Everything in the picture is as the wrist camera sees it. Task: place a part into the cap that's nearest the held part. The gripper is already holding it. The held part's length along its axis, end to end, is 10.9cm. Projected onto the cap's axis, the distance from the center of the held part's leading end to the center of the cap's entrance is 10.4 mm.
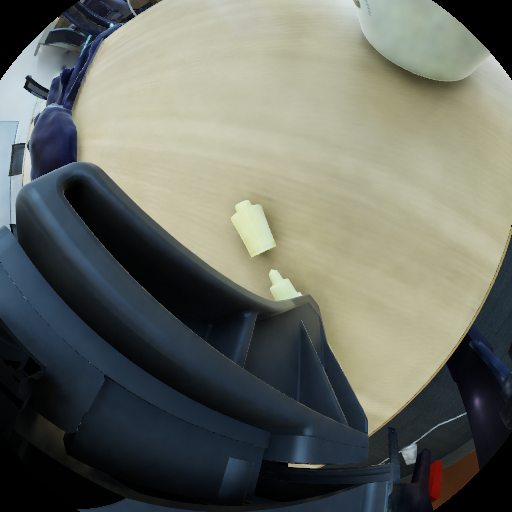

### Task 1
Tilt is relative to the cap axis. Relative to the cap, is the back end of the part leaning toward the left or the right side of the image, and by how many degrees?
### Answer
Toward the right side, 5 degrees
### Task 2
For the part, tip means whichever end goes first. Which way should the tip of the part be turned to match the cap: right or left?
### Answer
Right
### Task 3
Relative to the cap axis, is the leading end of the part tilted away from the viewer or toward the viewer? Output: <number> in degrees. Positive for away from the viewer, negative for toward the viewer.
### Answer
1
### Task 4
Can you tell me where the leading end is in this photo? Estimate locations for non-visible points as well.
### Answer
(271, 269)
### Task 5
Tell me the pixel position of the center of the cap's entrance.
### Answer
(264, 251)
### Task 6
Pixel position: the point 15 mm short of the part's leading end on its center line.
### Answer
(284, 293)
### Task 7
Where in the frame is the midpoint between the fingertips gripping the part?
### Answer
(296, 305)
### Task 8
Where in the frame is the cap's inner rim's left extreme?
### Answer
(253, 256)
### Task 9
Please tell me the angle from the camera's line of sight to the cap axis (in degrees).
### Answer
89°
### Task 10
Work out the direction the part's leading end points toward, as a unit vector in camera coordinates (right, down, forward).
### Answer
[-0.49, -0.87, 0.03]
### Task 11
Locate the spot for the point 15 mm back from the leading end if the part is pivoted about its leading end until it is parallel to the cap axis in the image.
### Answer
(282, 294)
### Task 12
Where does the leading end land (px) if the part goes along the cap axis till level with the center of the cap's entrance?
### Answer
(262, 252)
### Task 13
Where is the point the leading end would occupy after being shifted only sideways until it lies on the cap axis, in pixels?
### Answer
(271, 268)
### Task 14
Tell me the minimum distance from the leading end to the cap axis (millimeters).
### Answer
5 mm
